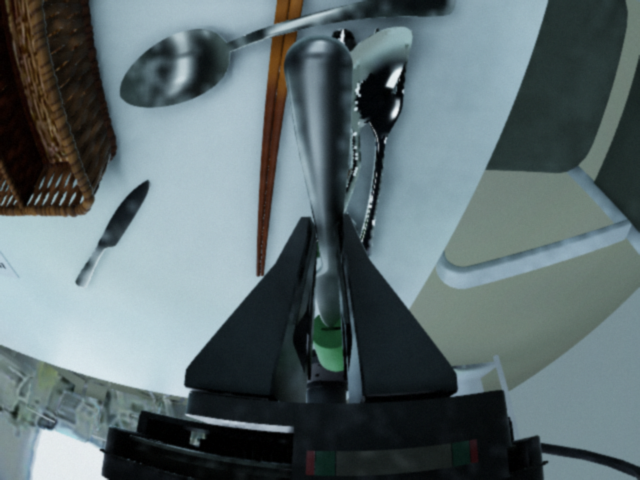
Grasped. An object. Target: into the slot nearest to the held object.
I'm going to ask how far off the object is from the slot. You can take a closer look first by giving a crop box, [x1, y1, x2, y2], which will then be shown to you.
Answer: [280, 250, 380, 350]
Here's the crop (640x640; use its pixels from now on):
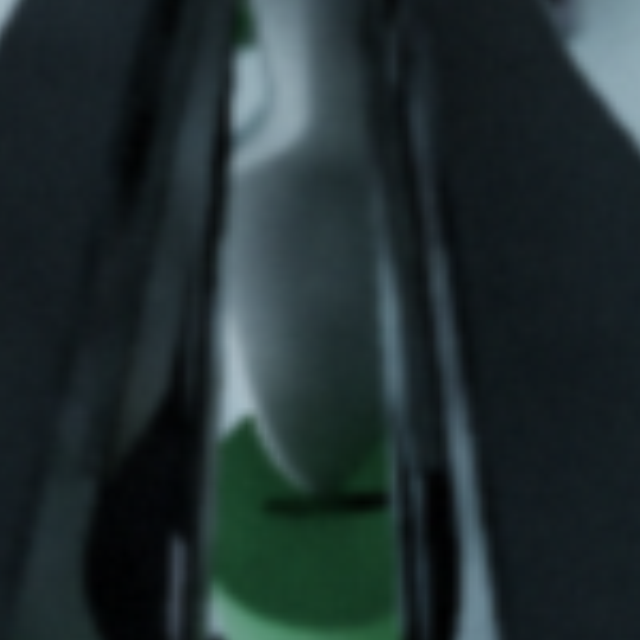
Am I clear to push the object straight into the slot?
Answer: No. Swing the object's tail end 13° to the far side, pivoting on its leading end. Then push it straight in.
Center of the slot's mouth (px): (331, 504)
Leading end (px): (327, 491)
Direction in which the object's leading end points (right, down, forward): [0.06, 0.53, 0.85]
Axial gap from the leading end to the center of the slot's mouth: 0.0033 m
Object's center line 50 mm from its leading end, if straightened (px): (281, 266)
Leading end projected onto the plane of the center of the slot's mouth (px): (330, 504)
